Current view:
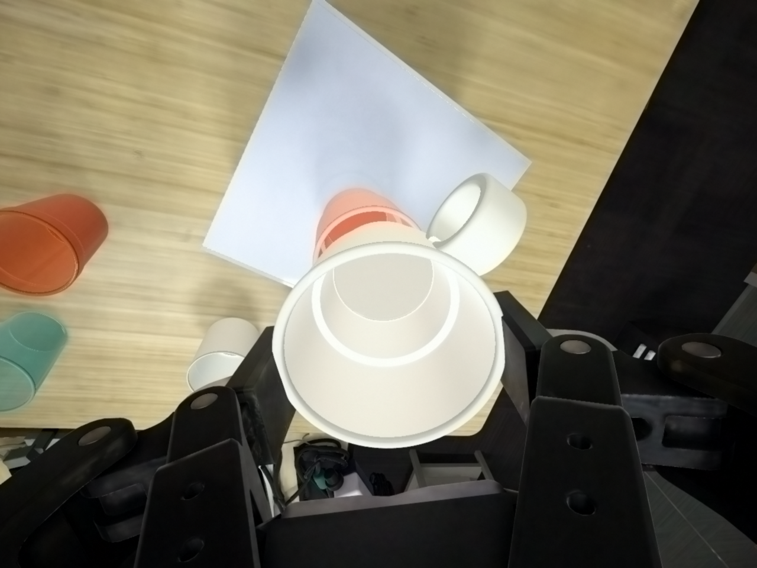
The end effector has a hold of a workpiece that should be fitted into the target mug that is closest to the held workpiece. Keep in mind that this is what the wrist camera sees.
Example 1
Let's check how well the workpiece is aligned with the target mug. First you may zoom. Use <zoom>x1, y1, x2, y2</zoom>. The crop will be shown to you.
<zoom>170, 60, 560, 450</zoom>
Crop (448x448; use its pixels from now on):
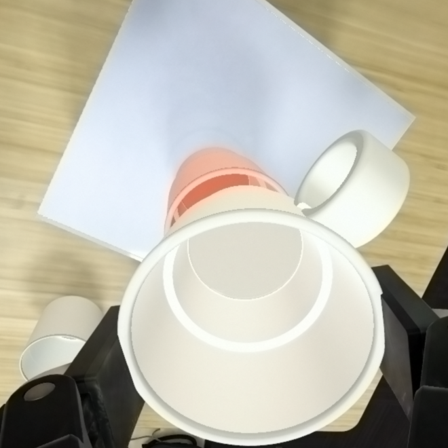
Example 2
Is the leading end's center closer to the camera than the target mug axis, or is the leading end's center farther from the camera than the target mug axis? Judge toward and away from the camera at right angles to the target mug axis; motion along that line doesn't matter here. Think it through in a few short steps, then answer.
Leading end at (245, 246), target mug at (232, 233)
Gap along the axis ≈ 37.1 mm
Pushed straight in, it lands at (229, 208)
Its miss has a component of 24.7 px closer to the camera
Scale that way ≈ 1.98 px/mm
Offset = 24.7 / 1.98 = 12.5 mm
Answer: Closer
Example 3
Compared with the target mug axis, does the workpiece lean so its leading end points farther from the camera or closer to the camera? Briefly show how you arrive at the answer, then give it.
If it were straight, the workpiece would be seen about 30° from end-on
It's seen about 19° from end-on
Its rear end leans 30 - 19 = 11° closer to the camera, so its leading end points farther from the camera
Answer: Farther
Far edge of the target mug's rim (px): (251, 281)
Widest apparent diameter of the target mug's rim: 123 px
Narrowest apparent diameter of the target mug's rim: 109 px
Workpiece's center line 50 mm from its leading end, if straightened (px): (279, 330)
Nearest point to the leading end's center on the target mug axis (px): (248, 275)
